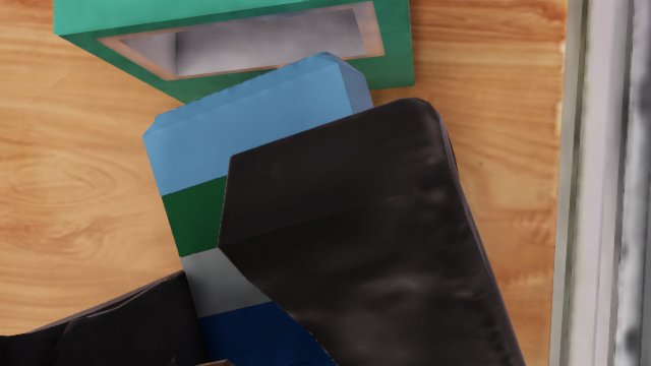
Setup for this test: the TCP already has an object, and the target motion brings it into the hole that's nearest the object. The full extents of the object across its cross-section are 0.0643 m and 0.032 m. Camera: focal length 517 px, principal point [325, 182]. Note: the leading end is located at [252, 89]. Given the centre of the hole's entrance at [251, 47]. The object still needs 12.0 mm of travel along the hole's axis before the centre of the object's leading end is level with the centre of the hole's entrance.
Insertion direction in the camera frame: [-0.05, -0.99, 0.11]

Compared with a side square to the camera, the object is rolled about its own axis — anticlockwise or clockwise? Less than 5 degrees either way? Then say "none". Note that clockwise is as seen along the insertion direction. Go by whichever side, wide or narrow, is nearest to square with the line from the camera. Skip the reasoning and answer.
Anticlockwise

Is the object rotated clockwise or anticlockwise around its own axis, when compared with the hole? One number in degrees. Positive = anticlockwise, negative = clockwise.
8

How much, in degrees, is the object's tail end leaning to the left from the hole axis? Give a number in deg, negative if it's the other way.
-15

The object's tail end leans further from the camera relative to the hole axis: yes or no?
Yes
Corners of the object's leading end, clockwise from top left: [147, 118], [327, 48], [351, 62], [194, 120]

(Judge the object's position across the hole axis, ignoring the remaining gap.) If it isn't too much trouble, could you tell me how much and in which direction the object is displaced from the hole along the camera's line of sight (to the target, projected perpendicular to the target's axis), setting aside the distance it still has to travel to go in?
3.7 mm away from the camera
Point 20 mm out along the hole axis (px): [253, 111]
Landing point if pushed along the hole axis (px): [250, 52]
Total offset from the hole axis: 3.7 mm
